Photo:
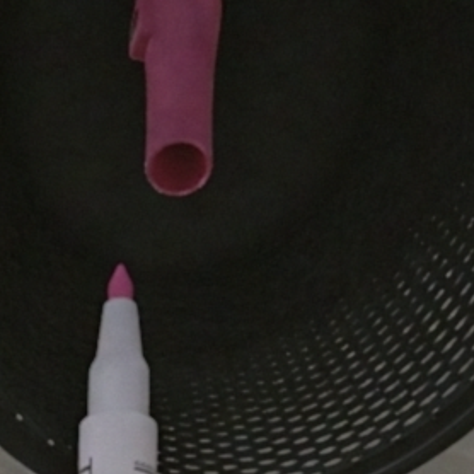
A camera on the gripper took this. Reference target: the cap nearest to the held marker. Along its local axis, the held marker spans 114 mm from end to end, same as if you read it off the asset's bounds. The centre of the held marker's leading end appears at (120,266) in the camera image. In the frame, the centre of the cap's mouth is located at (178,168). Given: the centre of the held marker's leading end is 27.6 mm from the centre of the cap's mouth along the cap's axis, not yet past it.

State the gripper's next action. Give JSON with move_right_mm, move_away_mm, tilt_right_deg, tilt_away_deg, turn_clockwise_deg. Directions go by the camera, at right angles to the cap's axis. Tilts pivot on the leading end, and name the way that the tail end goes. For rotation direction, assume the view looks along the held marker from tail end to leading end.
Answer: {"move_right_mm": 8.5, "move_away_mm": 7.9, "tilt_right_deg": -1, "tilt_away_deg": -11, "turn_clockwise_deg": 0}
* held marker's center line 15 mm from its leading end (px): (119,364)
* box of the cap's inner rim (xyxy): [150, 142, 207, 192]
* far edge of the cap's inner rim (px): (177,192)
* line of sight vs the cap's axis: 40.8°
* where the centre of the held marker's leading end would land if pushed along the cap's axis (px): (126,124)
